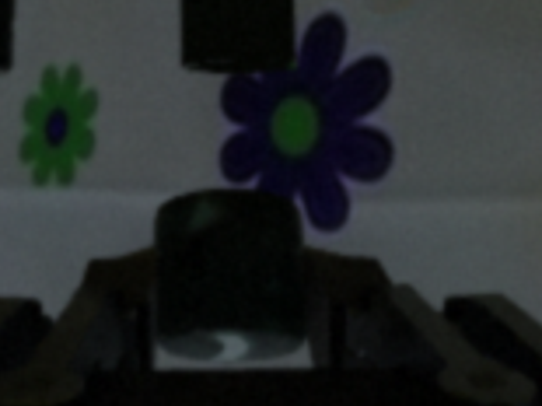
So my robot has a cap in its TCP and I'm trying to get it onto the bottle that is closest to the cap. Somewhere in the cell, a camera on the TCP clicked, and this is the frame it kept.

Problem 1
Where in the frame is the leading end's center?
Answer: x=227, y=209
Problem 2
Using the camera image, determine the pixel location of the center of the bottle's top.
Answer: x=240, y=67
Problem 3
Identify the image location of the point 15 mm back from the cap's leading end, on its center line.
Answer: x=229, y=279
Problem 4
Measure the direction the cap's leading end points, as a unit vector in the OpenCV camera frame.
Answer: [0.00, -0.85, 0.53]
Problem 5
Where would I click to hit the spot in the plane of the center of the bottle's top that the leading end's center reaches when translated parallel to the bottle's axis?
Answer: x=225, y=69
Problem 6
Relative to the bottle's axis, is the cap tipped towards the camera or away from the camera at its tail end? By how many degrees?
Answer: 20.4° towards
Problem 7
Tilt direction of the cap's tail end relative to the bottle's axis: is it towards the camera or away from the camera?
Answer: towards
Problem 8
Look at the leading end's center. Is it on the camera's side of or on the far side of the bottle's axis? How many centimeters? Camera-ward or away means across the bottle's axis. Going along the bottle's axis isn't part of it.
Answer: Can't tell exactly from this view: somewhere between 0.5 cm to the camera's side and 2.2 cm to the far side. I'd look again from closer, or from another side.
